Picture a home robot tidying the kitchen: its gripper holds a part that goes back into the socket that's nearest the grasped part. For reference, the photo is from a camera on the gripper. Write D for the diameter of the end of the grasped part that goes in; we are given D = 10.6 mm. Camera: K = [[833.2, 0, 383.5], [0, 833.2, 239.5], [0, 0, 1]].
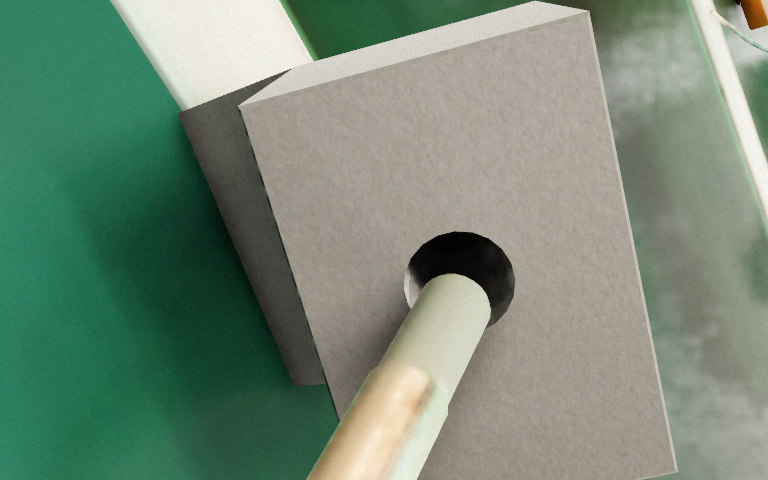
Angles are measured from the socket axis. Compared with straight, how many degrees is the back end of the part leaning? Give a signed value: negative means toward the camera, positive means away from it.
+21°
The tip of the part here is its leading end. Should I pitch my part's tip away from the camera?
Yes.
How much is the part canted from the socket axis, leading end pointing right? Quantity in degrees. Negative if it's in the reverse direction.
25
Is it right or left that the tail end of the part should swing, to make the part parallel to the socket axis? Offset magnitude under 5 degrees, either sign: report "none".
Right
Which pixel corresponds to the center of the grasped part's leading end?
(459, 297)
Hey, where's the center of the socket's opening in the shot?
(459, 284)
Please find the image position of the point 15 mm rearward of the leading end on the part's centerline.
(417, 376)
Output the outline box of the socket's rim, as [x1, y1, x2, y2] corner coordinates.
[403, 231, 515, 335]
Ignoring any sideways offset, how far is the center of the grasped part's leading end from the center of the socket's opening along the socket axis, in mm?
4 mm
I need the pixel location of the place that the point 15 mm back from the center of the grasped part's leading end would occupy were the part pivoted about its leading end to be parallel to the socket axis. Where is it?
(465, 343)
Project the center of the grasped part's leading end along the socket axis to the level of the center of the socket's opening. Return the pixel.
(458, 285)
